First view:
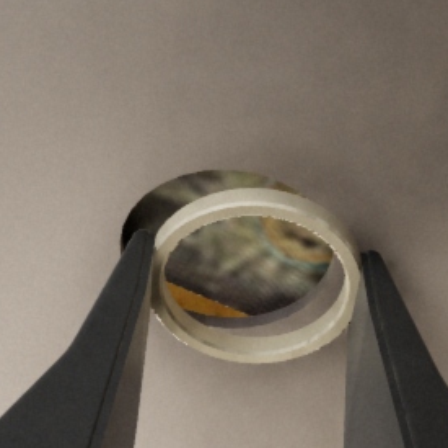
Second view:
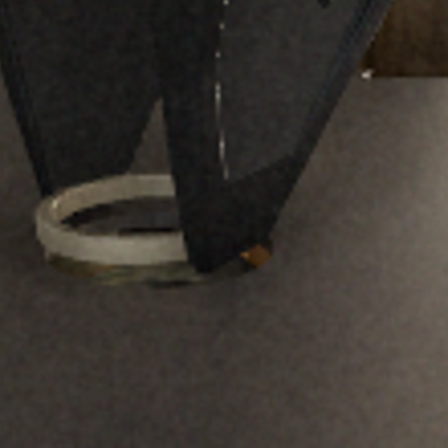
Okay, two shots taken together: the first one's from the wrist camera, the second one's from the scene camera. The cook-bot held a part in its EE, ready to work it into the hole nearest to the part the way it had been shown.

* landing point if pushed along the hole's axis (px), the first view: (255, 263)
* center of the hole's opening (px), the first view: (227, 253)
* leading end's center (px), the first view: (254, 271)
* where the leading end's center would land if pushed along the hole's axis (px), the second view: (148, 237)
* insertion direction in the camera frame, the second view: [-0.03, 0.91, 0.42]
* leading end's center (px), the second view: (147, 225)
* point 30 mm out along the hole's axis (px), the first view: (212, 430)
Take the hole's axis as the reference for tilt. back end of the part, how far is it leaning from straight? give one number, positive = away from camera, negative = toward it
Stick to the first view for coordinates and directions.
-1.7°
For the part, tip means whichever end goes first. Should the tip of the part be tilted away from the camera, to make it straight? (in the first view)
No
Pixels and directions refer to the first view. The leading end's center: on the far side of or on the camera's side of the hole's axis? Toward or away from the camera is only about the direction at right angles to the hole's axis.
far side
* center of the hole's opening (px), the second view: (159, 246)
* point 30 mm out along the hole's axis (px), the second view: (157, 22)
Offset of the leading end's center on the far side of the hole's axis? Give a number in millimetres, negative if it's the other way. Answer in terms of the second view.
4.1
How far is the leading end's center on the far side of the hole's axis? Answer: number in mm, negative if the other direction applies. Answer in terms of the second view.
4.1
